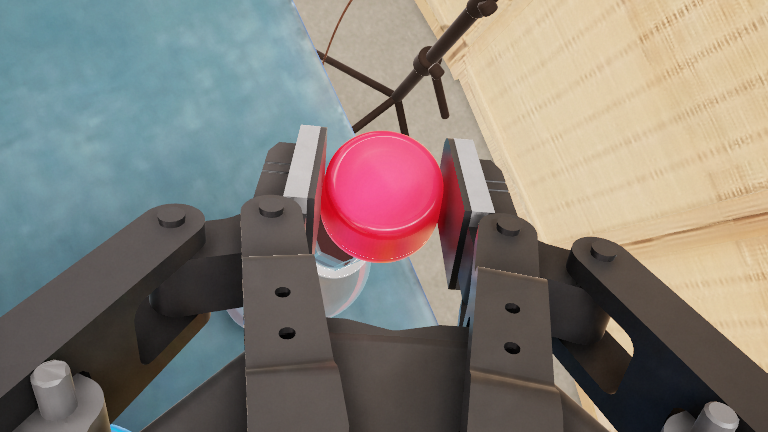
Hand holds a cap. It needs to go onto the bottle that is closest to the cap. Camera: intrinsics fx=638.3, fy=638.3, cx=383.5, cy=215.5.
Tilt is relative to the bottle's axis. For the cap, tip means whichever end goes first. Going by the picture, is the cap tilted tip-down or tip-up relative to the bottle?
tip-down
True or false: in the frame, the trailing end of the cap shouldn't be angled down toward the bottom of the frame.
False
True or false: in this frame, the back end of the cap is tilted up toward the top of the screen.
True
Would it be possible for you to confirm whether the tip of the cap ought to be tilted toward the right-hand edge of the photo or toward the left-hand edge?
It ought to be tilted toward the left-hand edge.
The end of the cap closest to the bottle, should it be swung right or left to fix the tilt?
It should be swung left.
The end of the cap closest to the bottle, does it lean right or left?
It leans right.
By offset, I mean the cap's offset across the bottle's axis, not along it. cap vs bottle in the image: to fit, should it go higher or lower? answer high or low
high
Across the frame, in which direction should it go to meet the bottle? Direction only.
right
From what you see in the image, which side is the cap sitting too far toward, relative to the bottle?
The left
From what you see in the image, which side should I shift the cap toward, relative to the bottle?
The right
